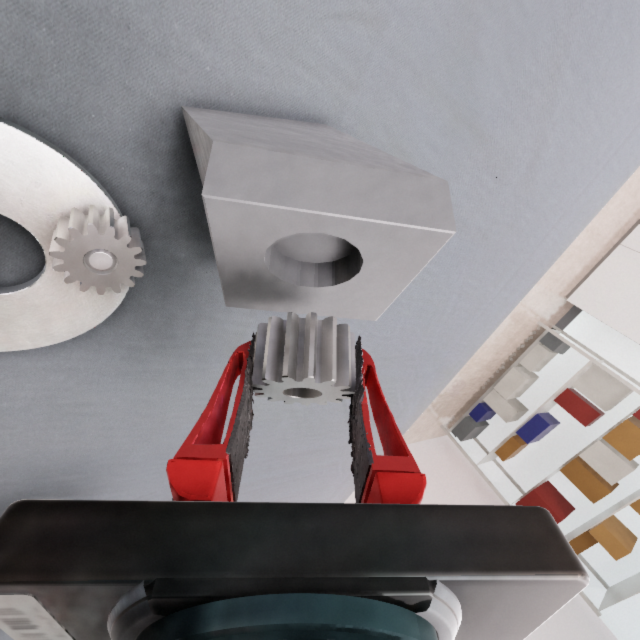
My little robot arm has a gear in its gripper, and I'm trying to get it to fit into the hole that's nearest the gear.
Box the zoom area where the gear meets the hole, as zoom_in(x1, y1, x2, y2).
zoom_in(140, 200, 400, 460)
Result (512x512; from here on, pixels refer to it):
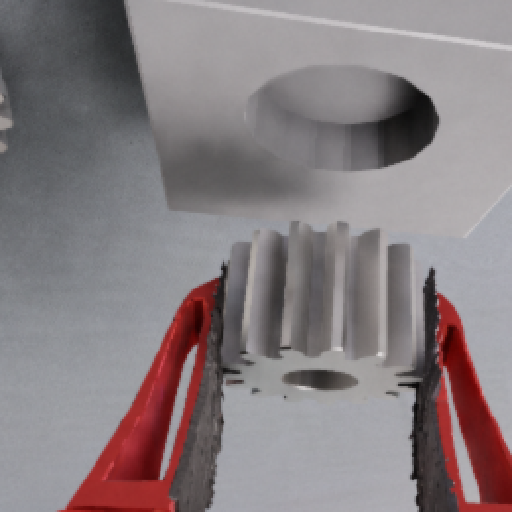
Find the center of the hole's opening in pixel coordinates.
(341, 125)
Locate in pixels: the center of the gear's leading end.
(325, 266)
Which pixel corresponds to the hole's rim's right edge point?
(438, 130)
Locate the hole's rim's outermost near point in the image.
(345, 64)
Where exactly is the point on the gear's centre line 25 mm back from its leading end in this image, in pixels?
(319, 378)
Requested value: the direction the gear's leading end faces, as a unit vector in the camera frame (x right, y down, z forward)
[0.03, -0.88, 0.47]
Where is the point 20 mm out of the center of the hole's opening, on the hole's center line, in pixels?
(338, 201)
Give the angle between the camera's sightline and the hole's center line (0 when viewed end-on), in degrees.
57 degrees
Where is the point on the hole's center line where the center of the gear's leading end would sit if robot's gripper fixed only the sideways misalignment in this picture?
(336, 262)
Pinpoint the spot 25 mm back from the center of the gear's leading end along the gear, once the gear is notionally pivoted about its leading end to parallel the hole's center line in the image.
(320, 380)
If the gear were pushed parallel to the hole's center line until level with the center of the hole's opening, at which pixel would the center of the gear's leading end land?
(332, 130)
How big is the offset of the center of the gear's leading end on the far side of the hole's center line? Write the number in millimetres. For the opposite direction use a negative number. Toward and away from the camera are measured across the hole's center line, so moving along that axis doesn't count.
2.5
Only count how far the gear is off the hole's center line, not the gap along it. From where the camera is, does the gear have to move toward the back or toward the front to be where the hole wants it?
front
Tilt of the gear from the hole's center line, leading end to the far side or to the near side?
Far side
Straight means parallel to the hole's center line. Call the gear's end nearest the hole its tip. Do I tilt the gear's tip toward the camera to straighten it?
Yes.
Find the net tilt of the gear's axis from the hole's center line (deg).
5 degrees
